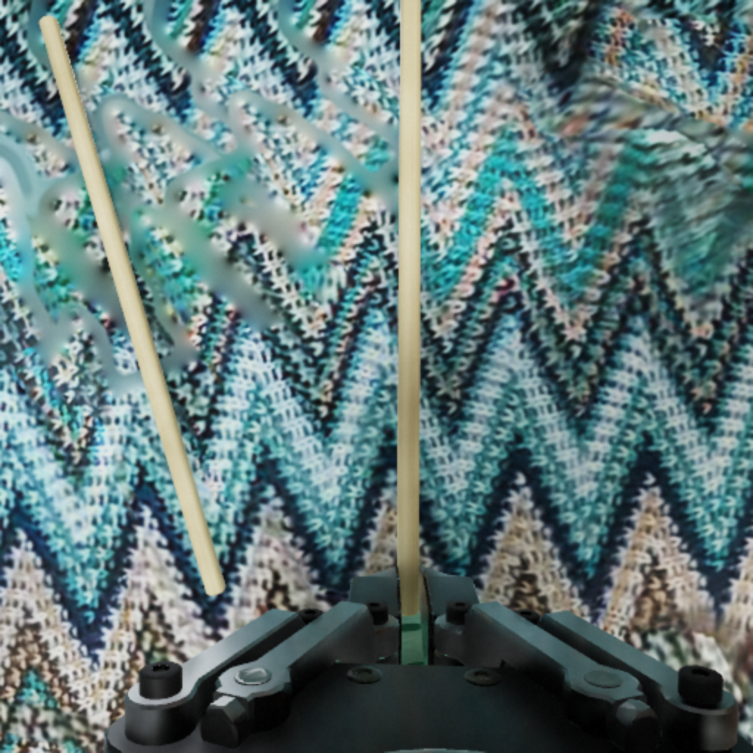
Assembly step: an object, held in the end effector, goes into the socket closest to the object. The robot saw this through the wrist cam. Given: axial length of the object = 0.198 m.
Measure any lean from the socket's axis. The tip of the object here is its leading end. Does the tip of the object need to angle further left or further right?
Further right
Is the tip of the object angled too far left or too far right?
Too far left
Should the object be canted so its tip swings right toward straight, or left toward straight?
Right
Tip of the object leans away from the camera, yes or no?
No
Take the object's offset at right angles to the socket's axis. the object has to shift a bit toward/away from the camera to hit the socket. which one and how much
away, 3.2 mm
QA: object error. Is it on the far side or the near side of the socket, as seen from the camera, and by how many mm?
Near side, 3.2 mm
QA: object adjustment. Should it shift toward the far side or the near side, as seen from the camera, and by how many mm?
Far side, 3.2 mm
